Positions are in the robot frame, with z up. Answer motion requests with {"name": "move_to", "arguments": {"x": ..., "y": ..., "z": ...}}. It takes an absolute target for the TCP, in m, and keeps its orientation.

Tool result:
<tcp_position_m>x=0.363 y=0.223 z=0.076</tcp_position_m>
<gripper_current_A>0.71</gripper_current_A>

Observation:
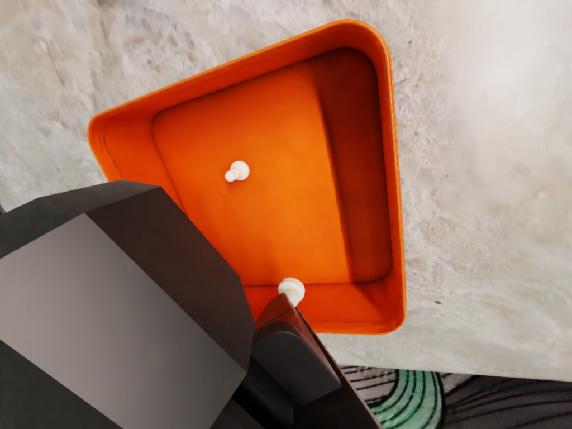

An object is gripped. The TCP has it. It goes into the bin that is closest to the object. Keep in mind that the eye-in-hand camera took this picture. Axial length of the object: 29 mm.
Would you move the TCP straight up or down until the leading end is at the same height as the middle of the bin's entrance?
{"name": "move_to", "arguments": {"x": 0.363, "y": 0.223, "z": 0.075}}
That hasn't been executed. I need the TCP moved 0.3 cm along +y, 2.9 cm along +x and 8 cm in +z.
{"name": "move_to", "arguments": {"x": 0.392, "y": 0.226, "z": 0.156}}
